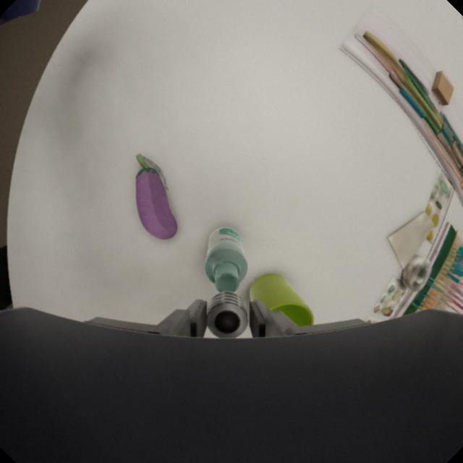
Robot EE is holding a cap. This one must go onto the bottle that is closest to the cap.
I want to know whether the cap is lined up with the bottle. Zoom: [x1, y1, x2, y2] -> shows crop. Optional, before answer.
[180, 230, 290, 340]
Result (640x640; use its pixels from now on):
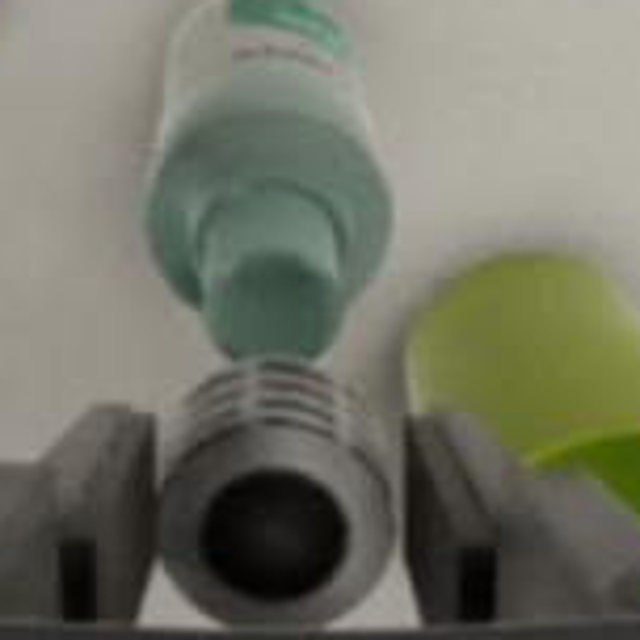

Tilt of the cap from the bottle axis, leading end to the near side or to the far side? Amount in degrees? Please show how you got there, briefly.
If it were straight, the cap would be seen about 35° from end-on
It's seen about 20° from end-on
Its tail end leans 35 - 20 = 15° to the near side, so its leading end points to the far side
So: Far side, 15°

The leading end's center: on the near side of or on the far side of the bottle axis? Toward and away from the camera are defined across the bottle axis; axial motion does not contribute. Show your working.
Leading end at (274, 460), bottle at (273, 312)
Gap along the axis ≈ 29.7 mm
Pushed straight on, it lands at (270, 341)
Its miss has a component of 29.2 px to the far side
Scale that way ≈ 6.1 px/mm
Offset = 29.2 / 6.1 = 4.8 mm
So: Far side
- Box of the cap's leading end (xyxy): [162, 354, 386, 560]
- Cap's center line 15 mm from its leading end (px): (274, 507)
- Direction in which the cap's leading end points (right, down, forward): [-0.02, 0.00, 1.00]
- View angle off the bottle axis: 29°
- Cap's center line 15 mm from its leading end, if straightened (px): (277, 536)
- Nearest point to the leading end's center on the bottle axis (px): (278, 428)
